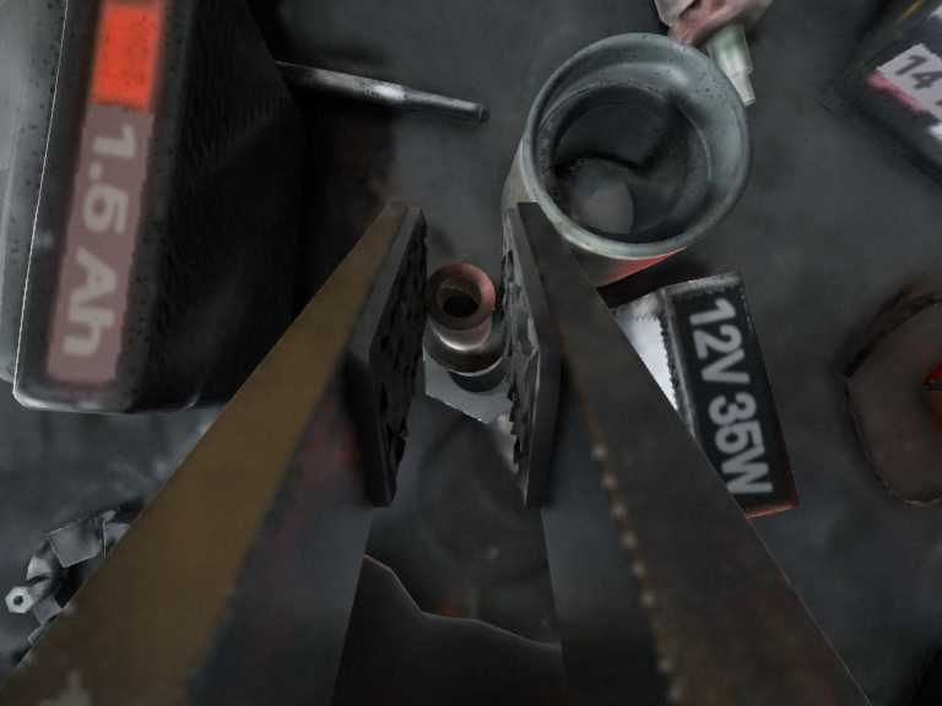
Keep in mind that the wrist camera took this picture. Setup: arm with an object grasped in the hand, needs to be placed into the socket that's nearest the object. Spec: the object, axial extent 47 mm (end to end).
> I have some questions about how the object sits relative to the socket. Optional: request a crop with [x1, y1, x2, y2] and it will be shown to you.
[390, 250, 560, 420]
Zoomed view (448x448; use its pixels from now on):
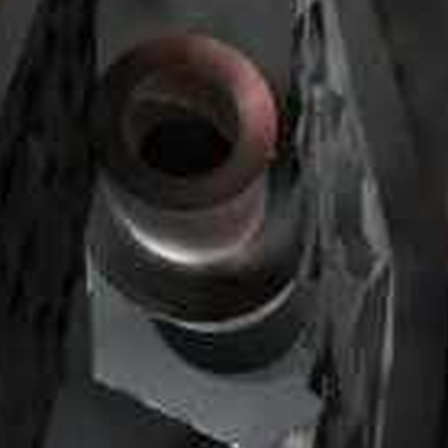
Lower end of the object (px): [213, 240]
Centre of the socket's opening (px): [245, 277]
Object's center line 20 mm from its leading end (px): [203, 203]
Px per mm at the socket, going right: 8.8
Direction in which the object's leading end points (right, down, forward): [0.05, 0.14, 0.99]
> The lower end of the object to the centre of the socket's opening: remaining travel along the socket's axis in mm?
Can't tell exactly when looking along the axis: probably 0 to 11 mm. A look from the side would help.
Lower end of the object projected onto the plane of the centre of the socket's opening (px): [208, 245]
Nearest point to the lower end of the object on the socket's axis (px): [252, 274]
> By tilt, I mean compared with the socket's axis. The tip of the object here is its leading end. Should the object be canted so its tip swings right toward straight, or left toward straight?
Left
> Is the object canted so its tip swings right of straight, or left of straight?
Right
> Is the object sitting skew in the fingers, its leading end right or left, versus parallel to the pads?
Right
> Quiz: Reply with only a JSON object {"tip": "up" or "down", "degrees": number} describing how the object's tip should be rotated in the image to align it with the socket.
{"tip": "up", "degrees": 5}
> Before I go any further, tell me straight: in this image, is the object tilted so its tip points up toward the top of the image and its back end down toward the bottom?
No
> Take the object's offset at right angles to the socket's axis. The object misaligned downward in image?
No
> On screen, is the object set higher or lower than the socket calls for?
higher
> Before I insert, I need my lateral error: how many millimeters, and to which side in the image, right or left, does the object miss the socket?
4.1 mm, left
